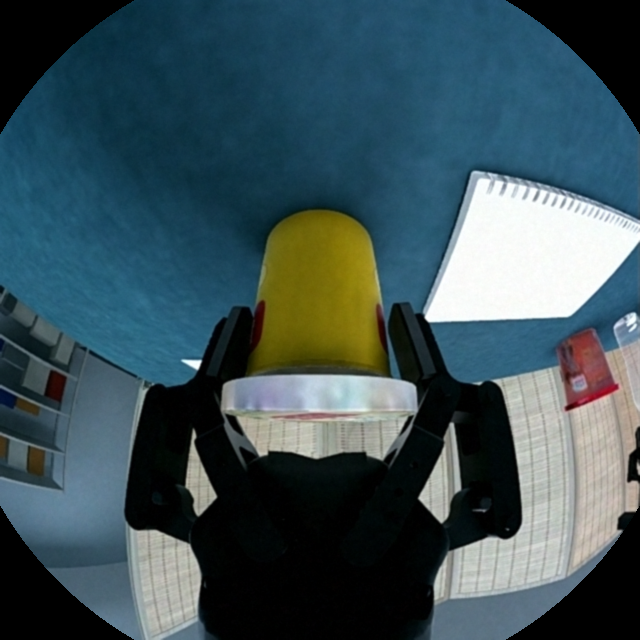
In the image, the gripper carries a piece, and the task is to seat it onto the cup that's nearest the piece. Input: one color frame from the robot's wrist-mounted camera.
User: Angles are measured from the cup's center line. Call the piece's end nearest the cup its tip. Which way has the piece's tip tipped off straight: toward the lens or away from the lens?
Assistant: Toward the lens, by 5°.
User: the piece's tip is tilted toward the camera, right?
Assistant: yes
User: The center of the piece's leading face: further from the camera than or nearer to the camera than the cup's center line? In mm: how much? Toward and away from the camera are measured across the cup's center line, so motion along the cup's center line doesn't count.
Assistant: 18.6 mm nearer
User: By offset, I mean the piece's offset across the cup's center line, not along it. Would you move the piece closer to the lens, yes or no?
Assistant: No
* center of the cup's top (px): [318, 390]
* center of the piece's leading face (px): [319, 395]
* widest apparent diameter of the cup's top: 150 px
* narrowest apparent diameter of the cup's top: 38 px
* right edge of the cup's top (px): [391, 388]
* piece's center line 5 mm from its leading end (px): [319, 408]
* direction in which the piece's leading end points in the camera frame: [0.01, -0.90, 0.43]
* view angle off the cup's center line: 76 deg
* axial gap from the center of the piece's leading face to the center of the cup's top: 6.7 mm
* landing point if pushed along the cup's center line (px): [319, 378]
